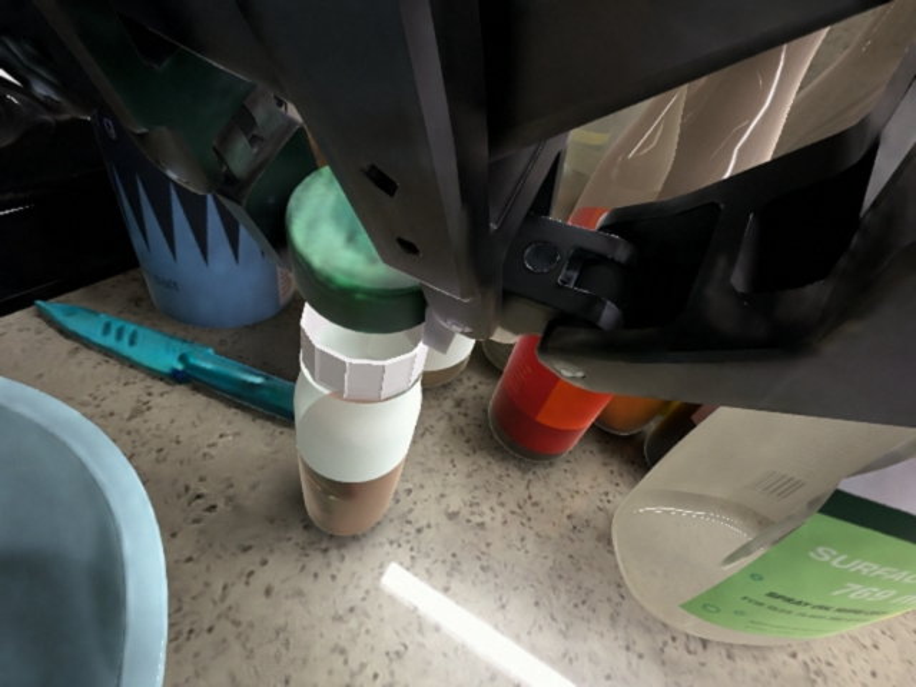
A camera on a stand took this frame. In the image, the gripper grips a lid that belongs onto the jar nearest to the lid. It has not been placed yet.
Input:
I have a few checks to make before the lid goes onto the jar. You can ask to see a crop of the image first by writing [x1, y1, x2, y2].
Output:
[230, 140, 520, 430]
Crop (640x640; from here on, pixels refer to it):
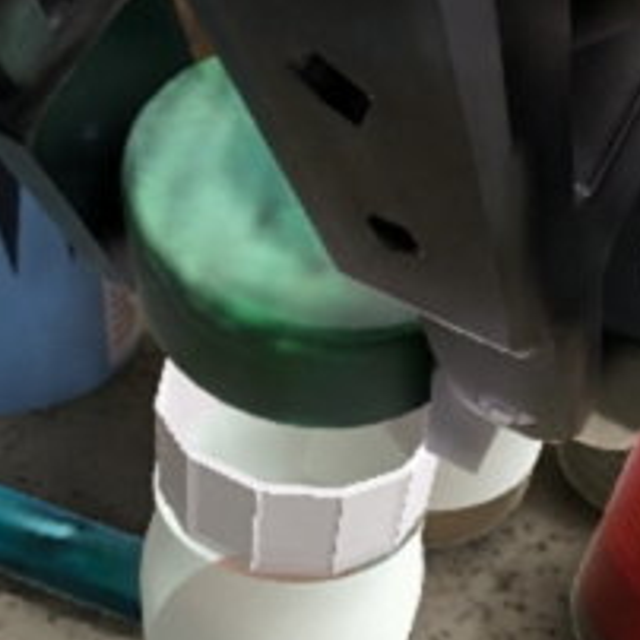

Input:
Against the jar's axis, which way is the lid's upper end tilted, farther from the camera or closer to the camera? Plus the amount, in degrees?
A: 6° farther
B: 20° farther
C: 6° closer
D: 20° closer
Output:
D

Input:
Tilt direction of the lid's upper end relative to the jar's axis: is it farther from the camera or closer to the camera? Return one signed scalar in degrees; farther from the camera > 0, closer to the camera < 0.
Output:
-20

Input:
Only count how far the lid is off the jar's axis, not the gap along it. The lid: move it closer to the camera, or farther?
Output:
Closer

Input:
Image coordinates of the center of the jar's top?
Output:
[307, 395]

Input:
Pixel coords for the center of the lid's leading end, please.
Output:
[323, 278]

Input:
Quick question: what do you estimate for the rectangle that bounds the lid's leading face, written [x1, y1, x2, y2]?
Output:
[137, 149, 491, 430]

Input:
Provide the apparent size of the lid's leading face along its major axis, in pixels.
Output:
355 px

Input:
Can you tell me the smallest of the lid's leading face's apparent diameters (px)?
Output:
280 px

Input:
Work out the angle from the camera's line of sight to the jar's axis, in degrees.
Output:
50°

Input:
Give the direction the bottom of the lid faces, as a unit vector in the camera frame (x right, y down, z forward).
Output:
[-0.25, 0.45, 0.86]

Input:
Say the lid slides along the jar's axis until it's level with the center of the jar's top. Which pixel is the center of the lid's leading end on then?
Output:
[312, 377]

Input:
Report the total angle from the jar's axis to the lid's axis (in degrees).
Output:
20°
